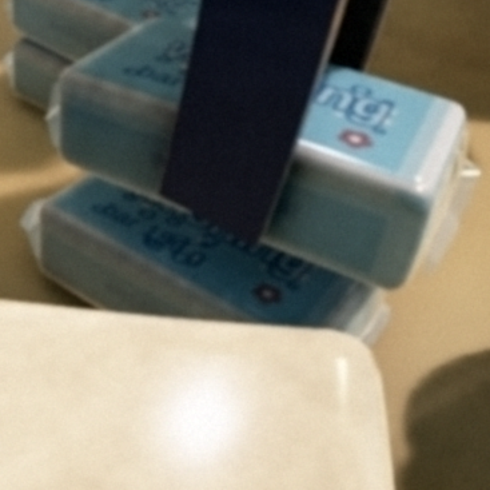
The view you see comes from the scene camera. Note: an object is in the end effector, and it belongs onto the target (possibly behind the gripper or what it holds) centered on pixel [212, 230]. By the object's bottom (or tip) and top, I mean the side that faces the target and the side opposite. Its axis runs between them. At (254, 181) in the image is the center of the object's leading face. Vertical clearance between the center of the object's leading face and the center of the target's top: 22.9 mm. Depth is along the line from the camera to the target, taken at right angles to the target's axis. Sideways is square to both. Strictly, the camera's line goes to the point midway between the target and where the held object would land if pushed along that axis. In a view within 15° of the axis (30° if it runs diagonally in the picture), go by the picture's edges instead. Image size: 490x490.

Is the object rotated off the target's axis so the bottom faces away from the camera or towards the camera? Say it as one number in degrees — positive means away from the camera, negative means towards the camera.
0
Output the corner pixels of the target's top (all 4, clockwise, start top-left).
(39, 201), (137, 142), (388, 258), (312, 353)
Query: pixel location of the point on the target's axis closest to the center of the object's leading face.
(222, 163)
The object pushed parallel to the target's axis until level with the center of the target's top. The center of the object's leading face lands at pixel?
(242, 250)
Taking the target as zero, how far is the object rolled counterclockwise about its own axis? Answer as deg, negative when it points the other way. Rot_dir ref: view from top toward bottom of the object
+7
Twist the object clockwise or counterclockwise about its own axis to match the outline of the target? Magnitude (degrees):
clockwise, 7°
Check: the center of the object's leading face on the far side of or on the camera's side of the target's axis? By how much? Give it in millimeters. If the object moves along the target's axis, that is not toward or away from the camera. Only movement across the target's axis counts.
camera's side, 6.7 mm
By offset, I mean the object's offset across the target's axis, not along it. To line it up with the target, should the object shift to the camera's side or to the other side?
the other side
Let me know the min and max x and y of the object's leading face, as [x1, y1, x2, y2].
[57, 97, 440, 299]
